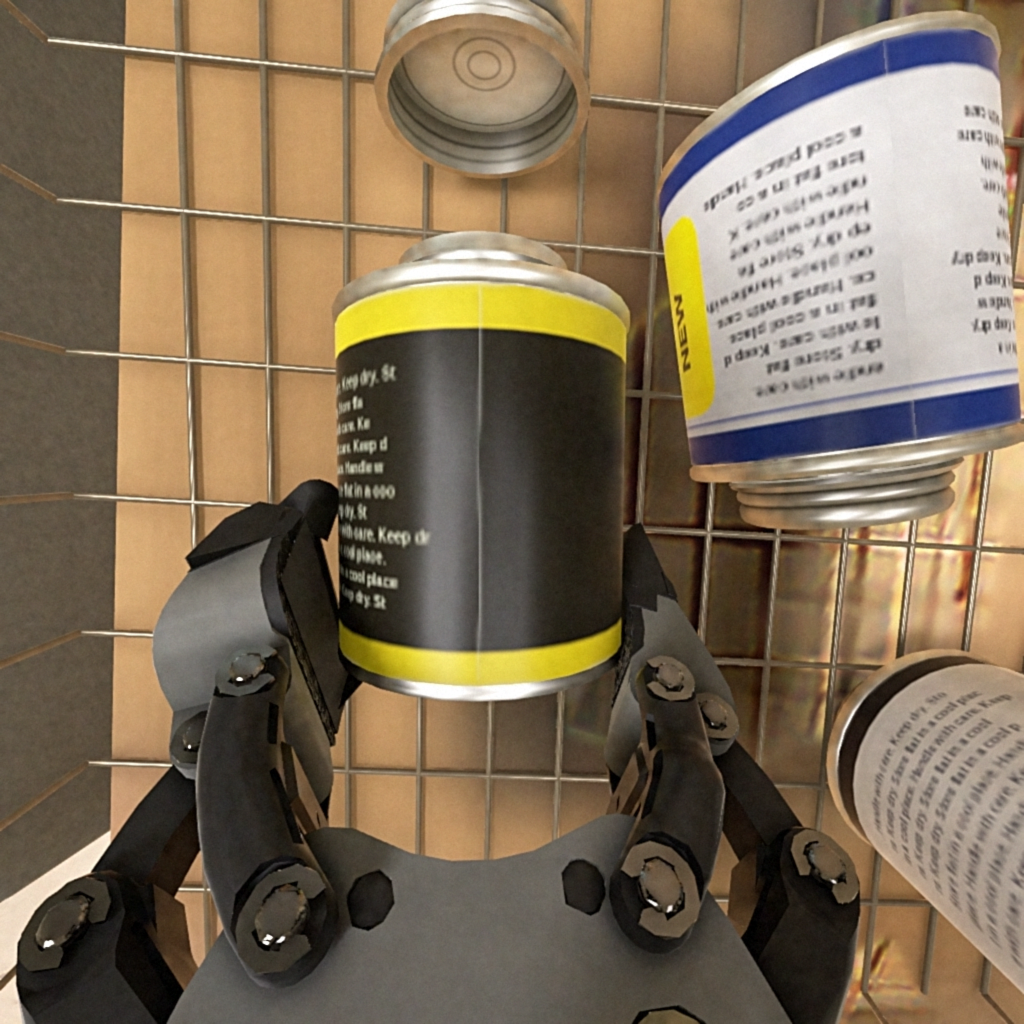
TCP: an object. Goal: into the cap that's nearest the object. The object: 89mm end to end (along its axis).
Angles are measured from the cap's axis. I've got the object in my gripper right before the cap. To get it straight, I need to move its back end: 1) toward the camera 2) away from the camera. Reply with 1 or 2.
2
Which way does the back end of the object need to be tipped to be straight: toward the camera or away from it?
The back end needs to be tipped away from the camera.
